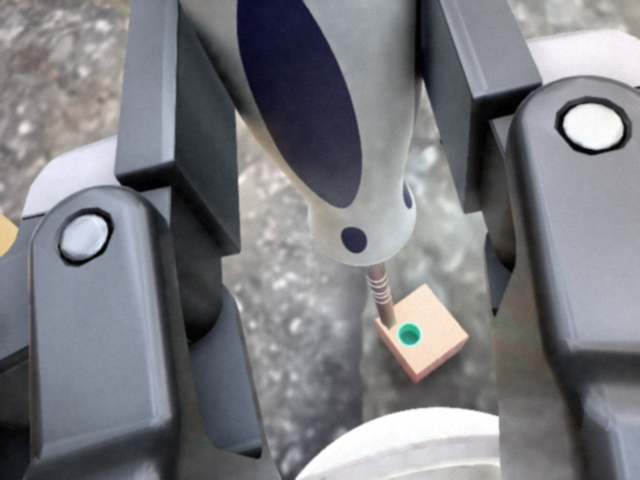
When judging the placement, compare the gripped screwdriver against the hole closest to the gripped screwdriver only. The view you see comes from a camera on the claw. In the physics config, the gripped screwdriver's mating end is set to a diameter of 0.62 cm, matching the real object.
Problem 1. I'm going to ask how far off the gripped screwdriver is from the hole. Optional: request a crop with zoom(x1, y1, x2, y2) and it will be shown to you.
zoom(330, 280, 440, 390)
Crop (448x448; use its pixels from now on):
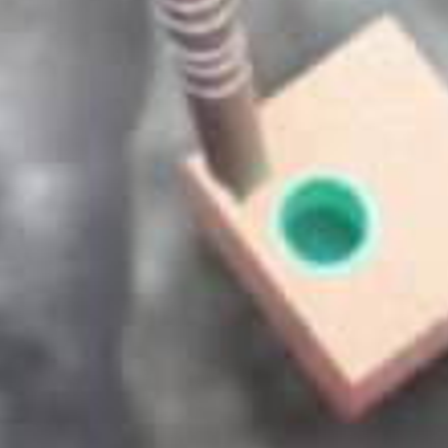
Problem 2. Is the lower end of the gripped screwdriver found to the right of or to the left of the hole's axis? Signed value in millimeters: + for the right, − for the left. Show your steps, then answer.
Lower end at [245, 193], hole at [323, 221]
Gap along the axis ≈ 18.6 mm
Pushed straight in, it lands at [249, 225]
Its miss has a component of 74.0 px to the left
Scale that way ≈ 8.89 px/mm
Offset = 74.0 / 8.89 = 8.3 mm
Answer: -8.3
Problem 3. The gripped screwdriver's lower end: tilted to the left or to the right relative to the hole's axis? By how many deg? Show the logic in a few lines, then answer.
Lower end at [245, 193]
50 mm back along its center line: [206, 39]
If it were straight, that would be at [231, 80]
The difference has a component of 23.0 px to the left
At about 11.86 px/mm, that's 23.0 / 11.86 = 1.9 mm
Its back end leans asin(1.9 / 50) = 2° that way, so its lower end points to the right
Answer: 2° right
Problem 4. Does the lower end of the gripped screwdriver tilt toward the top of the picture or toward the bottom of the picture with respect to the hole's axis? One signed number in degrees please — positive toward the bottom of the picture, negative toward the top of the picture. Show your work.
Lower end at [245, 193]
50 mm back along its center line: [206, 39]
If it were straight, that would be at [231, 80]
The difference has a component of 42.2 px toward the top of the picture
At about 11.48 px/mm, that's 42.2 / 11.48 = 3.7 mm
Its back end leans asin(3.7 / 50) = 4° that way, so its lower end points toward the bottom of the picture
Answer: 4
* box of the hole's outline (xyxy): [279, 177, 368, 265]
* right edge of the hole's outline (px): [368, 220]
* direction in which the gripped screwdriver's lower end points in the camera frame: [0.18, 0.41, 0.89]
